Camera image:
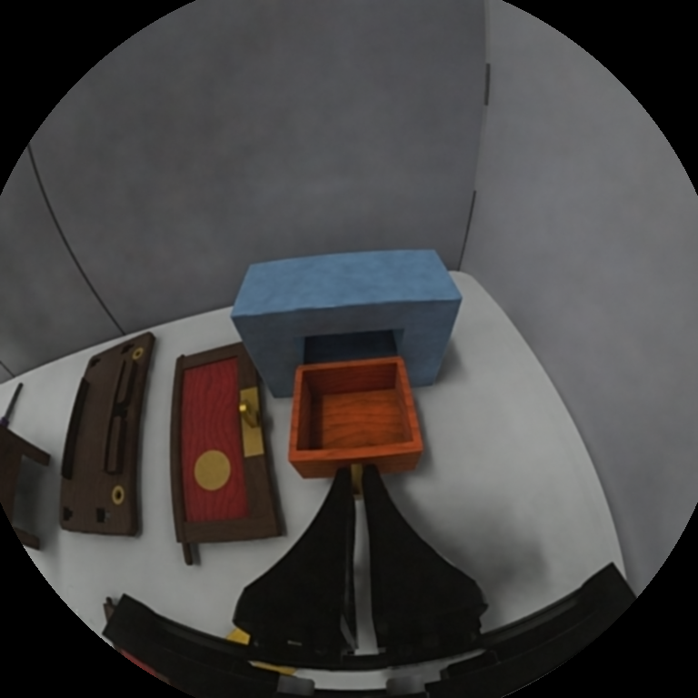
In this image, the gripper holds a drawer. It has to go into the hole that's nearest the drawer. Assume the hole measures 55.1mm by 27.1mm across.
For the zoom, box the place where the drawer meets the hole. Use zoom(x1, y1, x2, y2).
zoom(210, 290, 500, 580)
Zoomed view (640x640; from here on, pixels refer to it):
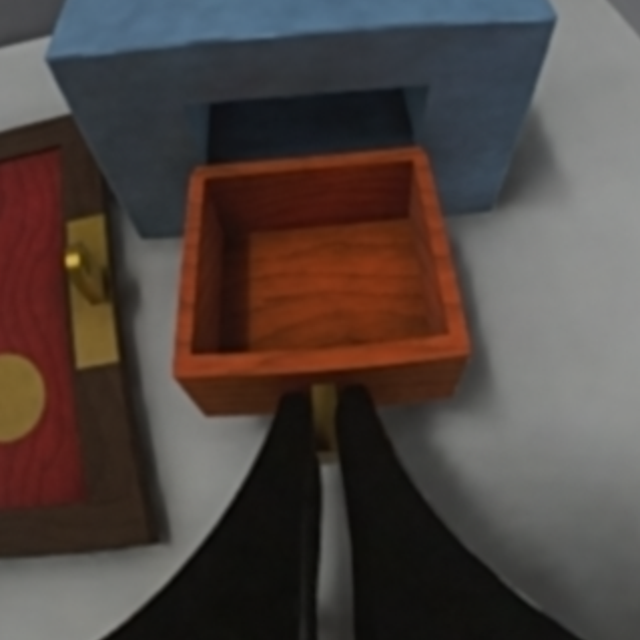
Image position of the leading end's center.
(311, 189)
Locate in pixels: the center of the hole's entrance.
(309, 133)
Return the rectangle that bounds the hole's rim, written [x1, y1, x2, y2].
[182, 84, 429, 175]
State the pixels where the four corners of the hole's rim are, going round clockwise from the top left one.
(182, 104), (429, 84), (418, 158), (205, 175)
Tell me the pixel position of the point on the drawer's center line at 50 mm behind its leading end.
(324, 387)
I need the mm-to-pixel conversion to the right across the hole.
4.2
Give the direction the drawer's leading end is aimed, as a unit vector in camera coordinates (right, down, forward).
[-0.05, -0.71, 0.70]
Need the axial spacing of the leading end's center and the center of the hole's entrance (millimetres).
9 mm
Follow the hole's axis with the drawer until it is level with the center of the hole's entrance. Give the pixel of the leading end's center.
(309, 161)
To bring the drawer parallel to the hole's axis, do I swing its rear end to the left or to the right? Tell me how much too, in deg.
0 deg
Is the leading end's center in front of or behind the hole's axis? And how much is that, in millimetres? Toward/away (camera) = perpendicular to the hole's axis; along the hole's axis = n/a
behind, 11 mm
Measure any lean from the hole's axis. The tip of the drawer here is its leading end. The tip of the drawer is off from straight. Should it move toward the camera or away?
toward
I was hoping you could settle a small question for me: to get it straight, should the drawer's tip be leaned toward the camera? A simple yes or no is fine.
Yes
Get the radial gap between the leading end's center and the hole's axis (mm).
11 mm
